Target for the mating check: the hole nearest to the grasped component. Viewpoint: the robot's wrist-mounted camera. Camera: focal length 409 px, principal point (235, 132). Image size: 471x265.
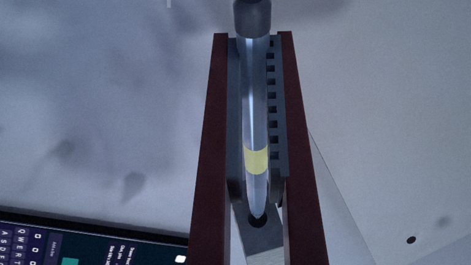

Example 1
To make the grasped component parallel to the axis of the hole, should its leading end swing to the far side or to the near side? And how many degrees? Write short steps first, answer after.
If it were straight, the grasped component would be seen about 17° from end-on
It's seen about 23° from end-on
Its tail end leans 23 - 17 = 6° to the far side, so its leading end points to the near side
So: Far side, 6°

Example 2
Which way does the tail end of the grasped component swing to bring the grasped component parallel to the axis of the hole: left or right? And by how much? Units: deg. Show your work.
Leading end at (257, 216)
50 mm back along its center line: (256, 166)
If it were straight, that would be at (254, 177)
The difference has a component of 2.1 px right
At about 2.58 px/mm, that's 2.1 / 2.58 = 0.8 mm
Its tail end leans asin(0.8 / 50) = 1° that way, so its leading end points left
So: Left, 1°
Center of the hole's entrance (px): (257, 218)
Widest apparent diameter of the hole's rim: 20 px
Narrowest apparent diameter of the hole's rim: 19 px
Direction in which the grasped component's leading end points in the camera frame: [0.05, 0.56, 0.82]
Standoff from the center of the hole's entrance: 2.5 mm
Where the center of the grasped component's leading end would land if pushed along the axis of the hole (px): (257, 218)
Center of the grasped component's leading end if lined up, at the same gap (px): (257, 216)
